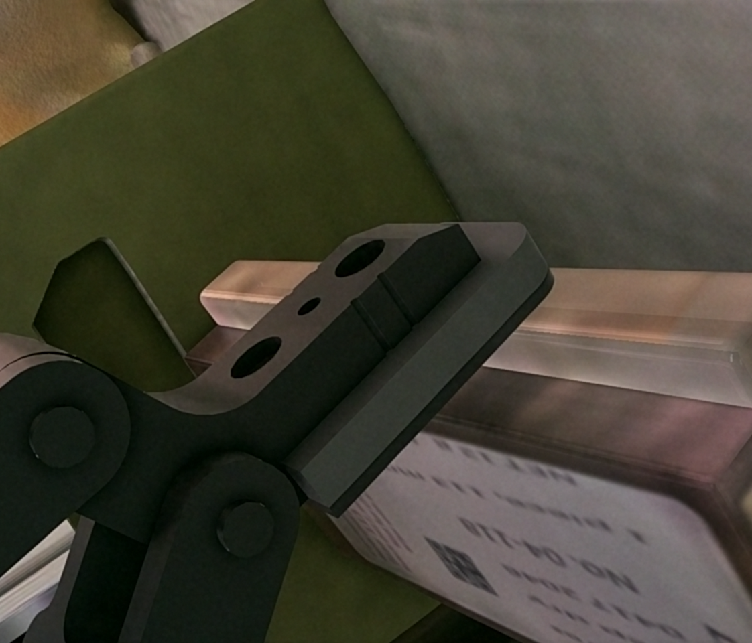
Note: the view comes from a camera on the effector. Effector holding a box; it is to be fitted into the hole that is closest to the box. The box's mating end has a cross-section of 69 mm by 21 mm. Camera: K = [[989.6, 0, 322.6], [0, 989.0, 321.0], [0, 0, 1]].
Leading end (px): [301, 424]
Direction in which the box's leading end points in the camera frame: [-0.51, -0.06, 0.86]
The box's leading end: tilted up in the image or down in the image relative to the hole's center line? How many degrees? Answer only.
1 degree up
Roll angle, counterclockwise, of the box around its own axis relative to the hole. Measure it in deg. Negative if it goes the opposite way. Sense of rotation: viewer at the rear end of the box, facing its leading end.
+8
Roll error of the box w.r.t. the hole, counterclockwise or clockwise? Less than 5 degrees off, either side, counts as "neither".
Counterclockwise
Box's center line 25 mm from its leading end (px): [372, 445]
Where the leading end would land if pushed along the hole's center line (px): [291, 418]
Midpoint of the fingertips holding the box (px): [634, 472]
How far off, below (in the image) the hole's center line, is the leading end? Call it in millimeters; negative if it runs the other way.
+2.2
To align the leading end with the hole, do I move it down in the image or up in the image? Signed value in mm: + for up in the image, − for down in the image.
+2.2
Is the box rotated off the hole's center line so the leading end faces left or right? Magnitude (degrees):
16 degrees left
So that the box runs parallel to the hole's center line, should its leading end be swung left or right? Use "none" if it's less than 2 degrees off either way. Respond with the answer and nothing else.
Right
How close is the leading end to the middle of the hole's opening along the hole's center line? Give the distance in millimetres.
Can't tell exactly from nearly end-on: about 0 to 19 mm. A side view would settle it.
